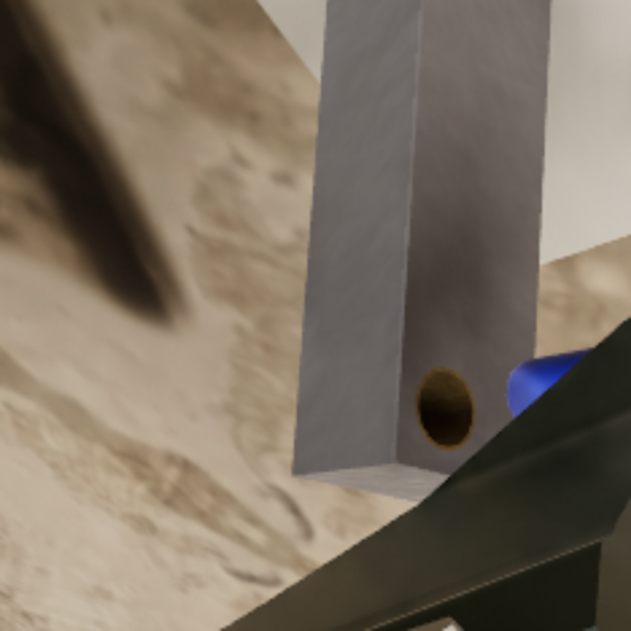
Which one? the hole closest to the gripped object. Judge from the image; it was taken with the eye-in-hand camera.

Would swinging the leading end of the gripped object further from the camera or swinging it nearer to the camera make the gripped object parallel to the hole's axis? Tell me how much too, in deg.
0°
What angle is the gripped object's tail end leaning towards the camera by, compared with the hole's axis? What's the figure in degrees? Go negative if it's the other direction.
0
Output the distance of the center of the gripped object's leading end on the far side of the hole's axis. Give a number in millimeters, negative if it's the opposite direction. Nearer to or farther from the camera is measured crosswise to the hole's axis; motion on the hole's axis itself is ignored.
3
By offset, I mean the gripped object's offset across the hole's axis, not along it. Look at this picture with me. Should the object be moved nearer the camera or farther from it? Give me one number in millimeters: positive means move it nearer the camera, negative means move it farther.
+3 mm
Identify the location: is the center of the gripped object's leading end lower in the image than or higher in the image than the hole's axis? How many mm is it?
0 mm
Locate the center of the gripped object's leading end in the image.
(520,397)
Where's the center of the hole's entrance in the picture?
(446,409)
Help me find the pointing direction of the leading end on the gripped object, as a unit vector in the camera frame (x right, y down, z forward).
[-0.72, 0.11, 0.69]
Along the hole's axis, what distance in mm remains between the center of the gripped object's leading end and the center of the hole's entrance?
12 mm
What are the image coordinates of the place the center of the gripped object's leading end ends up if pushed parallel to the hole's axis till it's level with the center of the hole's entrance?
(458,406)
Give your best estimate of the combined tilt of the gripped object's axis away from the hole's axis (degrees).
1°
